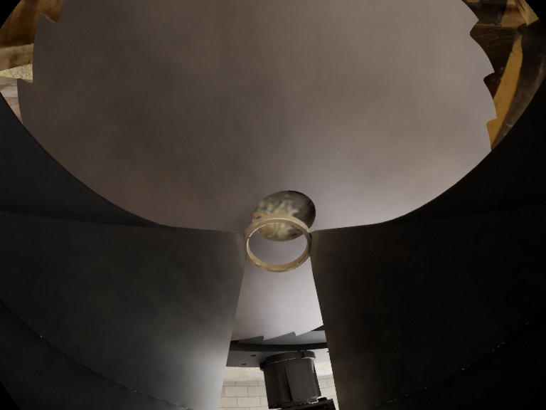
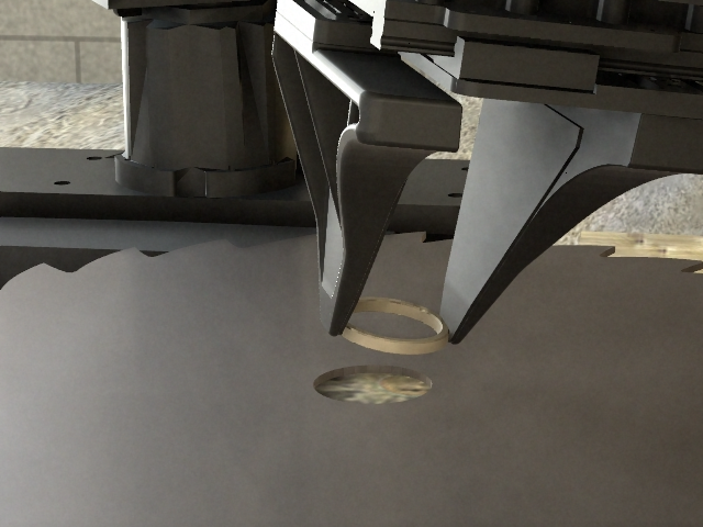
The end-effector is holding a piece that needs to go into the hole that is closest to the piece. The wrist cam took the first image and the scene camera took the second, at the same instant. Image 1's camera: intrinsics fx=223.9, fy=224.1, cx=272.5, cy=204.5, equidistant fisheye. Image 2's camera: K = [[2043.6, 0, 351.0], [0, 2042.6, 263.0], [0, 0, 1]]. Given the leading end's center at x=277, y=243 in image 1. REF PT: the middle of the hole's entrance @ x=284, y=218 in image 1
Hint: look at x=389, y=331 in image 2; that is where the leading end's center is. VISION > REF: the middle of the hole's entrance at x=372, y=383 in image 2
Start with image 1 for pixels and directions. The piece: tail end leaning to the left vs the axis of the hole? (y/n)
Yes

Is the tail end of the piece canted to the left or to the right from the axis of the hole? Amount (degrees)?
Left, 7°

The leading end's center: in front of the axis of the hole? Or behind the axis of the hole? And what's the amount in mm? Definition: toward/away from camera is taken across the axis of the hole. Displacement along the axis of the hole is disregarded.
Behind, 2 mm

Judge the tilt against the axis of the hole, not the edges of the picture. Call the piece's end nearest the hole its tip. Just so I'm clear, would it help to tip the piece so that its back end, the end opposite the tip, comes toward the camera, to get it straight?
No

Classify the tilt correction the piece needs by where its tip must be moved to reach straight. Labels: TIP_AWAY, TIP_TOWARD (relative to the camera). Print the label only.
TIP_TOWARD

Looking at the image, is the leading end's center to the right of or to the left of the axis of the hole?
Left

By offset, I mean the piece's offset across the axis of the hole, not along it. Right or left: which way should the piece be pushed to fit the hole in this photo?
It should be pushed to the right.
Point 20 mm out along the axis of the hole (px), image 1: x=293, y=248
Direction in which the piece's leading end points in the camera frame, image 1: [0.01, -0.49, 0.87]
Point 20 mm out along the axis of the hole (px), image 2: x=372, y=309
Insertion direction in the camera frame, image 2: [0.01, 0.96, 0.27]
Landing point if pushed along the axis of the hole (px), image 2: x=389, y=378
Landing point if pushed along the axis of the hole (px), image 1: x=273, y=224

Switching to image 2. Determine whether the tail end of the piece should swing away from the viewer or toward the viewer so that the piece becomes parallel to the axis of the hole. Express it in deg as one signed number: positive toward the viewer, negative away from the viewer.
-4
